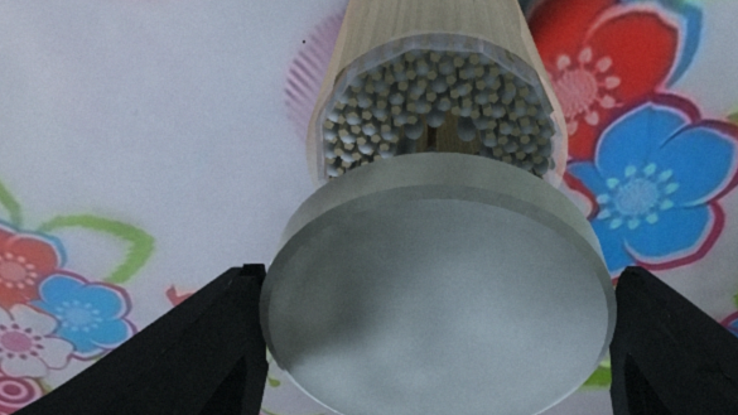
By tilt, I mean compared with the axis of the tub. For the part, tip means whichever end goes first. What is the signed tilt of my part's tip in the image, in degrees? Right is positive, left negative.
2°
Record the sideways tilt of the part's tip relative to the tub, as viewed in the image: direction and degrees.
Right, 2°
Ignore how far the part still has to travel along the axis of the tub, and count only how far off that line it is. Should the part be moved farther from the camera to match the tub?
No
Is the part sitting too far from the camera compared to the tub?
Yes
